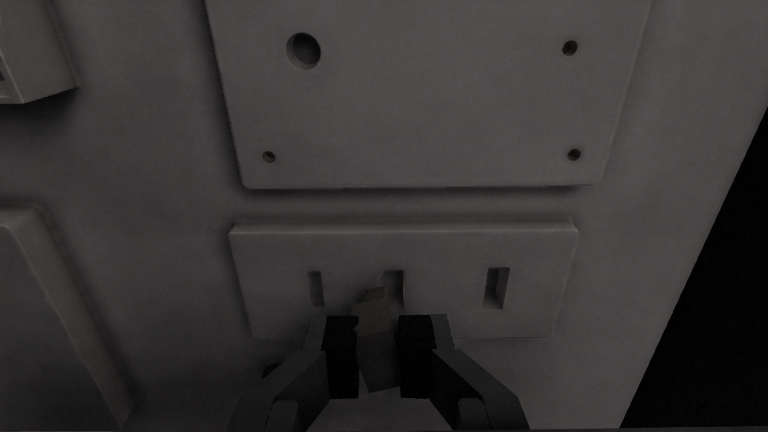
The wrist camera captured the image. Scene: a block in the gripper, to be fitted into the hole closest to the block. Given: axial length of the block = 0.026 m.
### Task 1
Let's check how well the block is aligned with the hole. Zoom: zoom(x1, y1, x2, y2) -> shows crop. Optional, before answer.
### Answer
zoom(310, 270, 460, 420)
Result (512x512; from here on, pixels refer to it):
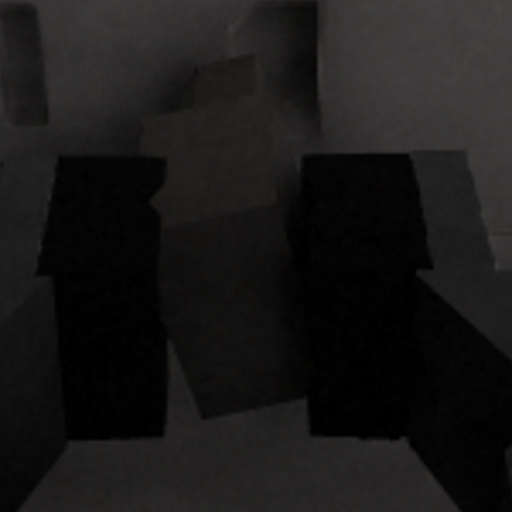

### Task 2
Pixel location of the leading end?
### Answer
(238, 128)

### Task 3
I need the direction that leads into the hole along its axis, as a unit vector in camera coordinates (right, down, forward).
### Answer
[0.00, -0.49, 0.87]

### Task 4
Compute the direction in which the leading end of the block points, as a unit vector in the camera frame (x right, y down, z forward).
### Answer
[-0.01, -0.40, 0.92]

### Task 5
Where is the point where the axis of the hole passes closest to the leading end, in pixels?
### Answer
(277, 117)

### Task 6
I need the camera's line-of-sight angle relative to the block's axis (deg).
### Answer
36°

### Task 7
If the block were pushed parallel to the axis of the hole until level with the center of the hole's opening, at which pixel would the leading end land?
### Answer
(238, 82)

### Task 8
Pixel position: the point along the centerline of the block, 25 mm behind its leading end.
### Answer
(237, 308)

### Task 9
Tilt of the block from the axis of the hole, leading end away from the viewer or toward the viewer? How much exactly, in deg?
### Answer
Away, 6°

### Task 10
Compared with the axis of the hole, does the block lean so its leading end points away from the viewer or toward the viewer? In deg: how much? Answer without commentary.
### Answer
Away, 6°

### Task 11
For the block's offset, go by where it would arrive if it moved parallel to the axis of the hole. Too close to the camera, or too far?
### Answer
Too far.

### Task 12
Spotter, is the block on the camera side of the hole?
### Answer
No

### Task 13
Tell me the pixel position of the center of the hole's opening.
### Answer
(276, 71)
